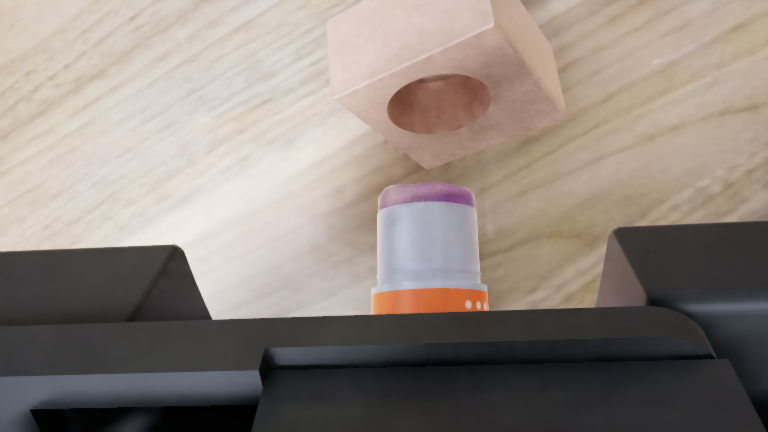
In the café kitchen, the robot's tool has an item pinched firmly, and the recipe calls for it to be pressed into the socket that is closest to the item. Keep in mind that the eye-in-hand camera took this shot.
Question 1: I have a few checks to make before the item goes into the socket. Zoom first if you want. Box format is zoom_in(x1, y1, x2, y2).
zoom_in(220, 0, 540, 320)
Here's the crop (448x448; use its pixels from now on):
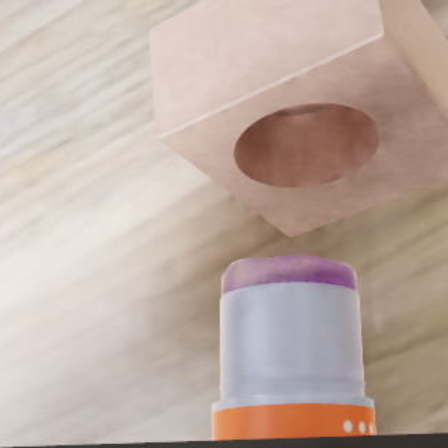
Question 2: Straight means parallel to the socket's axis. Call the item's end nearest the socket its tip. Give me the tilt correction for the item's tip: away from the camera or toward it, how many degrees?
Away from the camera, 12°
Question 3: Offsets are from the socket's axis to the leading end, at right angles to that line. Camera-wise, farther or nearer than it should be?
Nearer
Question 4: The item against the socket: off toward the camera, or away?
toward the camera
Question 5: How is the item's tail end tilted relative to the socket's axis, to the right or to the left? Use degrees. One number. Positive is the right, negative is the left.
-5
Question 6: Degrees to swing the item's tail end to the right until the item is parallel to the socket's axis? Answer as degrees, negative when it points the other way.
5
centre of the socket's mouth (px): [306, 148]
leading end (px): [287, 266]
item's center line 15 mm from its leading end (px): [290, 351]
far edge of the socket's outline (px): [310, 186]
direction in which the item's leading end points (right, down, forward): [-0.02, -0.98, 0.22]
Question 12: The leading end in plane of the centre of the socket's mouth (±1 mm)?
no
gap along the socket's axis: 24.4 mm
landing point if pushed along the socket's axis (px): [273, 150]
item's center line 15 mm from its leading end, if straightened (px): [297, 345]
